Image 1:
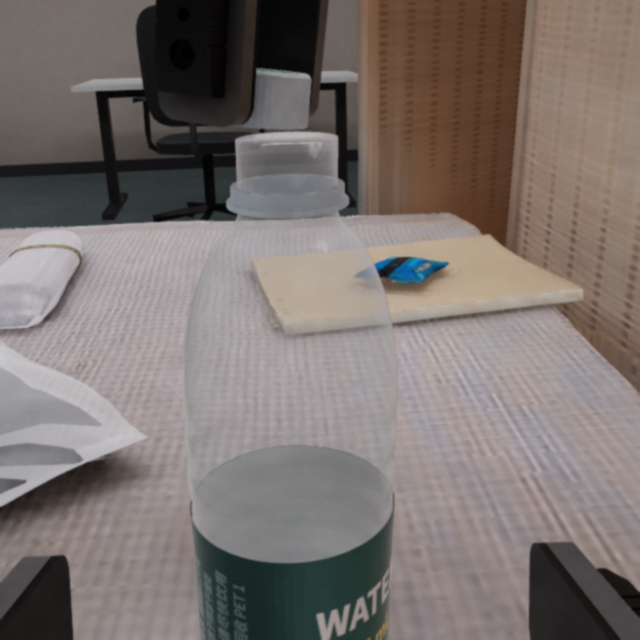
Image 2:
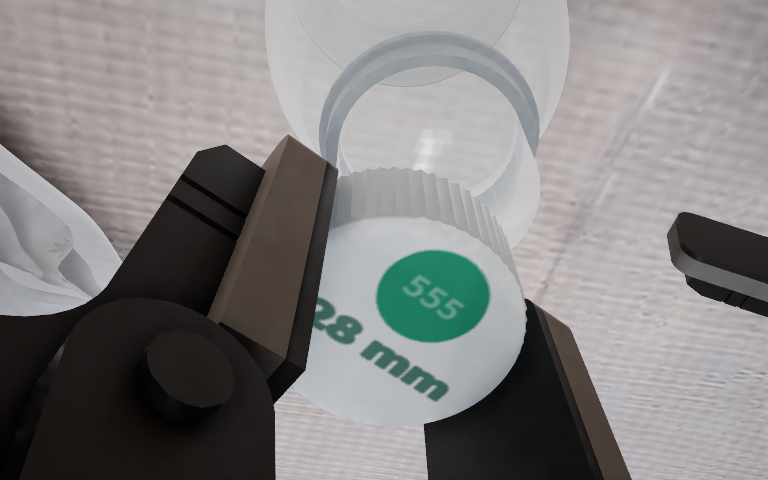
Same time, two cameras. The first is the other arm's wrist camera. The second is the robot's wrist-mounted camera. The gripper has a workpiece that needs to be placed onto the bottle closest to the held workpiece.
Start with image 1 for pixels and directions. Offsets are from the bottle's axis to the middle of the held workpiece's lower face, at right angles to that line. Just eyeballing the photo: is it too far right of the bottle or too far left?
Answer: It's too far left.

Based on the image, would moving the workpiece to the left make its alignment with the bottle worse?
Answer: Yes

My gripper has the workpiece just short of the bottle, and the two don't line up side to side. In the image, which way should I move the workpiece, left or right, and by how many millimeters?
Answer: Right, 9.8 mm

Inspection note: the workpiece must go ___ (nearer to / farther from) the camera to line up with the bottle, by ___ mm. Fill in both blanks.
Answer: Nearer to, 4.1 mm

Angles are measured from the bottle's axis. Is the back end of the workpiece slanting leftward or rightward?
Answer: It slants rightward.

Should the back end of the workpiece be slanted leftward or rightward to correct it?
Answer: It should be slanted leftward.
